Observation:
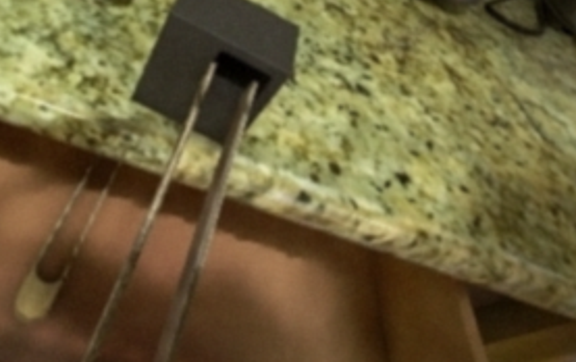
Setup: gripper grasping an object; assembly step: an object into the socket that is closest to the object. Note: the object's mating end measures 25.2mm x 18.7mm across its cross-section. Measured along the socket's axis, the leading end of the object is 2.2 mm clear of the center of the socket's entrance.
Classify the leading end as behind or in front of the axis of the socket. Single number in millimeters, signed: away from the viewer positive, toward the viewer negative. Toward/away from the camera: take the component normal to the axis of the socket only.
2.3

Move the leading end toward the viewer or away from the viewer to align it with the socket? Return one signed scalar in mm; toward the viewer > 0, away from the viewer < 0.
2.3

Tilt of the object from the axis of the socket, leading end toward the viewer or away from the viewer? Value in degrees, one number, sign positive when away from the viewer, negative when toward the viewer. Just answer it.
-0.5

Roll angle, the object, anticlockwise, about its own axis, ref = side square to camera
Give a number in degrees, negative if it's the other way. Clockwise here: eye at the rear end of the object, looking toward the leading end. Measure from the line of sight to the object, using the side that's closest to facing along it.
-7.6

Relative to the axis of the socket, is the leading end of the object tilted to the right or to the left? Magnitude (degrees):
1.2° right

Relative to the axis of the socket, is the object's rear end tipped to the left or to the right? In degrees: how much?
1.2° left

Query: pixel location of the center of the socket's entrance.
(236, 79)

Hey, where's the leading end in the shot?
(228, 83)

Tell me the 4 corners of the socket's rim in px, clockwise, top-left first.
(220, 50), (272, 77), (250, 106), (201, 81)

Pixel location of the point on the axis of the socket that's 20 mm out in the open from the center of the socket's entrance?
(228, 104)

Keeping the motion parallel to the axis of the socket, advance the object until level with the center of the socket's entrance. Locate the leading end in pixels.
(229, 81)

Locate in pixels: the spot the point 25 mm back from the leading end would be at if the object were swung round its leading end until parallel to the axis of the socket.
(217, 115)
